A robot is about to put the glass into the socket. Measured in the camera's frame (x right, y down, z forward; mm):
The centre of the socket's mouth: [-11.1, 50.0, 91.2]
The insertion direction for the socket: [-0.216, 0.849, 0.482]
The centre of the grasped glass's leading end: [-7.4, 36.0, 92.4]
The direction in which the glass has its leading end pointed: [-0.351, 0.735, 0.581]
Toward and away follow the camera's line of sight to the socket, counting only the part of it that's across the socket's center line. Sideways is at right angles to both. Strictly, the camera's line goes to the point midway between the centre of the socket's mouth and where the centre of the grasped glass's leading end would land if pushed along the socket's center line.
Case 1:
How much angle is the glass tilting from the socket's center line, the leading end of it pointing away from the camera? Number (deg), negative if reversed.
7
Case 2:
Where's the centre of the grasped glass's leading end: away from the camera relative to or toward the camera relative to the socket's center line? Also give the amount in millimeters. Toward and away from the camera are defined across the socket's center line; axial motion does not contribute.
Away, 8.0 mm
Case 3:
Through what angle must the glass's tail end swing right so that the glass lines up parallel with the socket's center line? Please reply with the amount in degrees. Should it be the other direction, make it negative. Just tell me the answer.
-9
